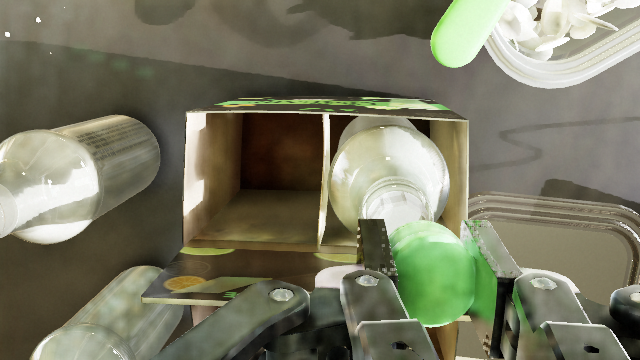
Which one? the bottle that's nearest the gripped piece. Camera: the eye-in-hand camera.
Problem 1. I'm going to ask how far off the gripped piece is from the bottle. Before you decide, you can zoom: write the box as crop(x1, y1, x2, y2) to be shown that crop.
crop(320, 170, 510, 360)
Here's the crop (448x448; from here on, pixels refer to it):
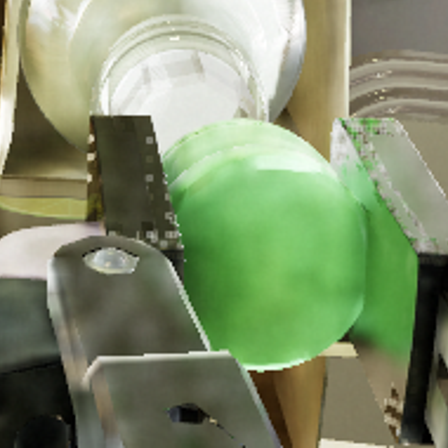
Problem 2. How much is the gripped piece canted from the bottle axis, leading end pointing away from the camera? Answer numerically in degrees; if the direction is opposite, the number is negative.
+1.2
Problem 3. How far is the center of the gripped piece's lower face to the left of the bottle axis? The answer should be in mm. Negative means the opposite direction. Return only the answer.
-3
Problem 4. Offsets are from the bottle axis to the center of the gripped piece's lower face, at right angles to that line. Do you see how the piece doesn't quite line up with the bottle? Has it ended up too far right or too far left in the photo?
It's ended up too far right.
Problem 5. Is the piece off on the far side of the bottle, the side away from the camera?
Yes
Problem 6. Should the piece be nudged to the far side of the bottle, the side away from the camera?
No
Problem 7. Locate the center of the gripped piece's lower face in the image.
(236, 217)
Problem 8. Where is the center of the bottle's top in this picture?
(188, 147)
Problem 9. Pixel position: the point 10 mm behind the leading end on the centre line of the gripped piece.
(251, 244)
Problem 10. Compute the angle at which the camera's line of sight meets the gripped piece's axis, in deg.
20.0 degrees
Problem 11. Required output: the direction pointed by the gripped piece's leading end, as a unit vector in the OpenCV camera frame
[0.01, -0.17, 0.99]
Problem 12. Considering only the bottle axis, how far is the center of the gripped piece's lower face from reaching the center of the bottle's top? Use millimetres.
9 mm
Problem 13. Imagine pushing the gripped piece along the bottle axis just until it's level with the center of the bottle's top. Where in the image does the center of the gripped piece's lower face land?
(229, 192)
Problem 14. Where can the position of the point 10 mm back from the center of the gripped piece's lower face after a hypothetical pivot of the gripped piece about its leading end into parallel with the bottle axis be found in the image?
(246, 247)
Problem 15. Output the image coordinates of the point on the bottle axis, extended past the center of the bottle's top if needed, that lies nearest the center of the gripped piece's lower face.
(194, 170)
